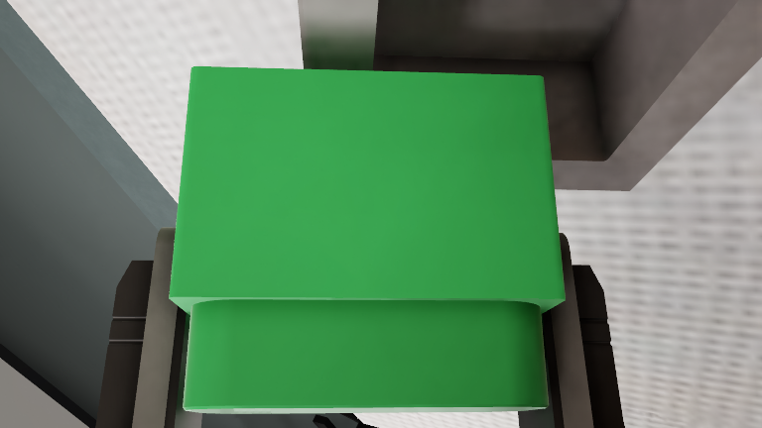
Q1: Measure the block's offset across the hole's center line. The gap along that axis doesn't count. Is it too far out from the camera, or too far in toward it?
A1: Too far out from the camera, 3.7 mm.
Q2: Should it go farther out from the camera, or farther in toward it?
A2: Farther in toward the camera, 3.7 mm.
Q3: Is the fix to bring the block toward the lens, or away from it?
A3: Toward the lens, 3.7 mm.
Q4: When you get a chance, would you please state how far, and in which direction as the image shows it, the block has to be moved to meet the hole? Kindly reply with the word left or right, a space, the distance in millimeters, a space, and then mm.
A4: right 33.8 mm
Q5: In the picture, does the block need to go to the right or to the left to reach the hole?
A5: It needs to go to the right.
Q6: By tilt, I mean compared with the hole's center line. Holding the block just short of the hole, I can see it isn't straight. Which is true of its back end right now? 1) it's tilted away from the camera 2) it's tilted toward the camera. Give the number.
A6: 1
